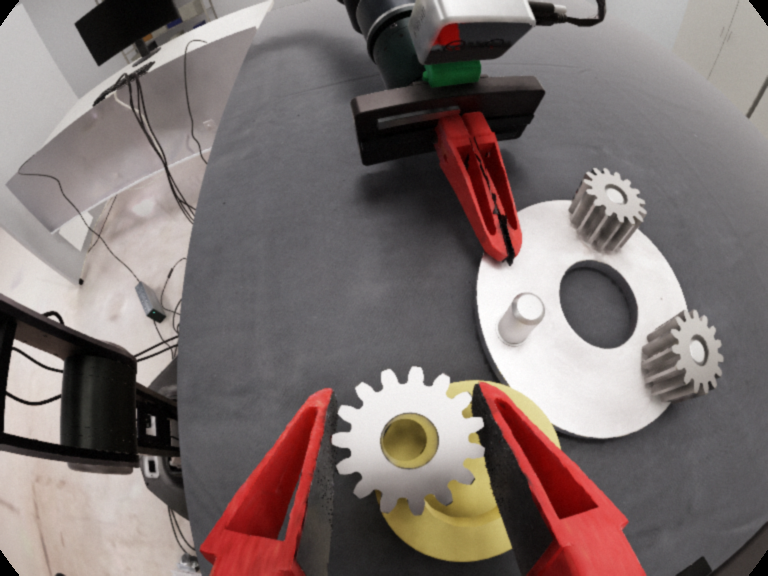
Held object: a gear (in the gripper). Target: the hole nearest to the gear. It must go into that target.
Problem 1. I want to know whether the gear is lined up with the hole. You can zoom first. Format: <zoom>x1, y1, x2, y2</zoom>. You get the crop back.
<zoom>140, 136, 580, 576</zoom>
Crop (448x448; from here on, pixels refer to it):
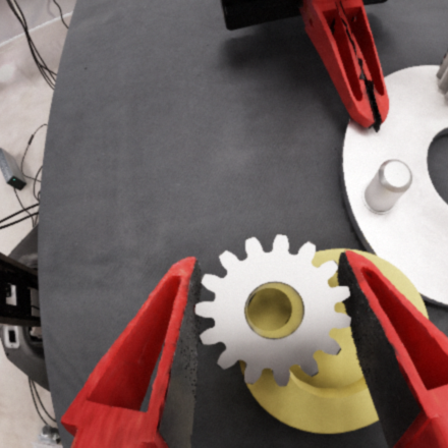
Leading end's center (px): (269, 309)
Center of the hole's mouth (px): (339, 344)
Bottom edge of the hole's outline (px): (339, 398)
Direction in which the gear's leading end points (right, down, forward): [0.01, 0.45, 0.89]
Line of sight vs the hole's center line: 12°
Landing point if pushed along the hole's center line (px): (270, 309)

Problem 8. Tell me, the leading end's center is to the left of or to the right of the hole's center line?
Left

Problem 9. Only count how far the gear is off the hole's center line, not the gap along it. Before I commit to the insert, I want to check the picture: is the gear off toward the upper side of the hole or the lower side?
It's off toward the upper side in the picture.

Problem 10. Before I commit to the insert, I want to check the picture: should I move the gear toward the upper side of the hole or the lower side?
Move it toward the lower side in the picture.
